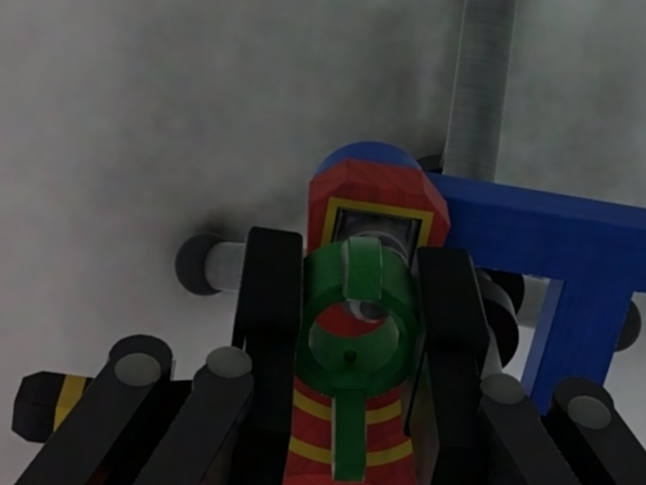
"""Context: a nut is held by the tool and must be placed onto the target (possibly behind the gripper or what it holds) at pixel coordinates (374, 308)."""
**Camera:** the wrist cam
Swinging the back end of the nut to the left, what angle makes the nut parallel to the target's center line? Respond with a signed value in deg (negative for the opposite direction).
1
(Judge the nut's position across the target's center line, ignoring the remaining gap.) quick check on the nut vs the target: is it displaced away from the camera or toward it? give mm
toward the camera, 4.9 mm
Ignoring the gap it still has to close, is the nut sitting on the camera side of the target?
Yes
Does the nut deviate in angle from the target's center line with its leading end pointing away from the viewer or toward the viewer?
away
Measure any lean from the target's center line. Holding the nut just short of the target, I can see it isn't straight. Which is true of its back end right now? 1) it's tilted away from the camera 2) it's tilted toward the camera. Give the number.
2
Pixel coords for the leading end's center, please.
[350, 295]
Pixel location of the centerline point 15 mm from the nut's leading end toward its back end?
[355, 364]
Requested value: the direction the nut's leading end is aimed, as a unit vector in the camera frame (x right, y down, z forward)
[-0.04, -0.36, 0.93]
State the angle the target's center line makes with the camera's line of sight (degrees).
37°
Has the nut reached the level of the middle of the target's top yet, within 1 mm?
no
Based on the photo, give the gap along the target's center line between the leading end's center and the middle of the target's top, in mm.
3.4 mm
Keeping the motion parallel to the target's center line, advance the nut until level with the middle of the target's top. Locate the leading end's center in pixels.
[349, 280]
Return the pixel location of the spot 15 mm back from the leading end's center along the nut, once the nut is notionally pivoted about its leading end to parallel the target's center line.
[354, 367]
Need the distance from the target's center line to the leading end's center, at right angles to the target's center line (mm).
5.9 mm
